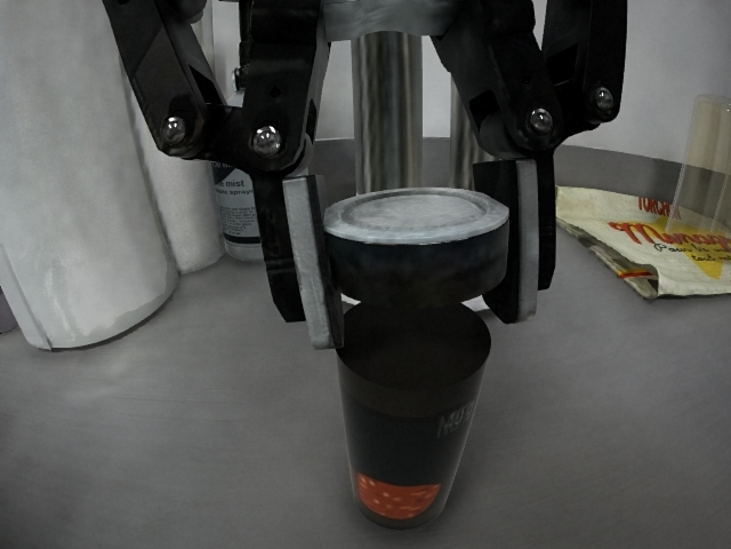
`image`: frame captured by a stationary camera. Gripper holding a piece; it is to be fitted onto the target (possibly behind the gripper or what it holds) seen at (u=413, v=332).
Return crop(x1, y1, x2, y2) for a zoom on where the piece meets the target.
crop(280, 160, 550, 430)
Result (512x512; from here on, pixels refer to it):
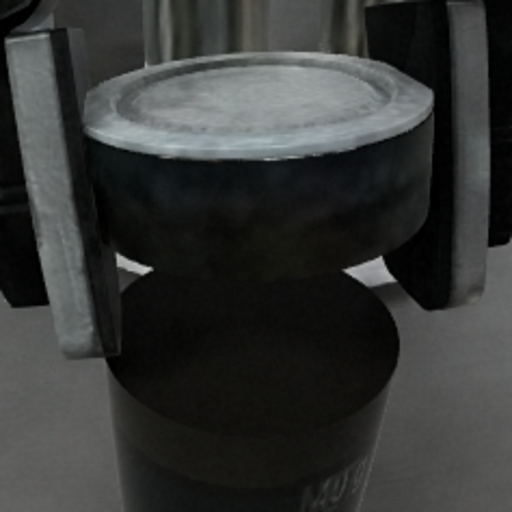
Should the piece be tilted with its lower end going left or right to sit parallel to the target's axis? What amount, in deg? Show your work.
Lower end at (258, 193)
10 mm back along its center line: (254, 112)
If it were straight, that would be at (261, 114)
The difference has a component of 6.4 px left
At about 8.83 px/mm, that's 6.4 / 8.83 = 0.7 mm
Its top leans asin(0.7 / 10) = 4° that way, so its lower end points right
Answer: left, 4 degrees
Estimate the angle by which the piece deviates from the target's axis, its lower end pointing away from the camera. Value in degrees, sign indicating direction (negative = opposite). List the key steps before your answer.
If it were straight, the piece would be seen about 64° from end-on
It's seen about 67° from end-on
Its top leans 67 - 64 = 3° away from the camera, so its lower end points toward the camera
Answer: -3
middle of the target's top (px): (251, 326)
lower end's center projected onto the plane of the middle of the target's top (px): (252, 325)
